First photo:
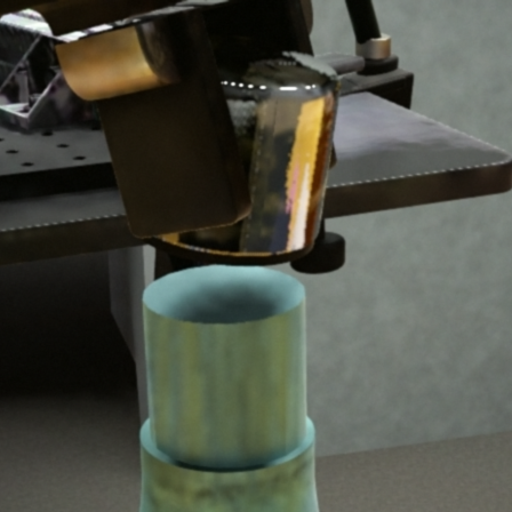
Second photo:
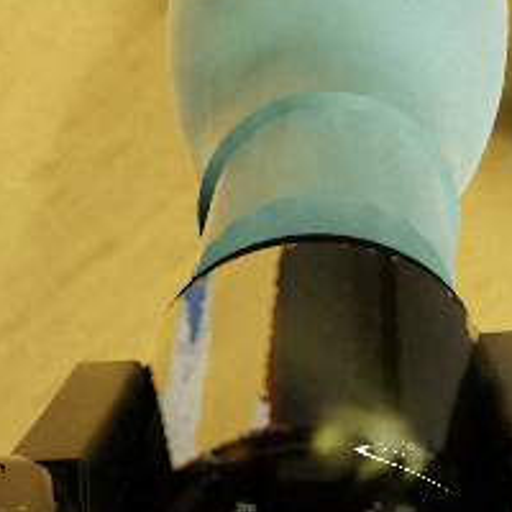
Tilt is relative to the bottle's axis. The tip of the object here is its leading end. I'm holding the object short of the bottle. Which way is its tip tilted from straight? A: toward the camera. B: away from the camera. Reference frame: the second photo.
A
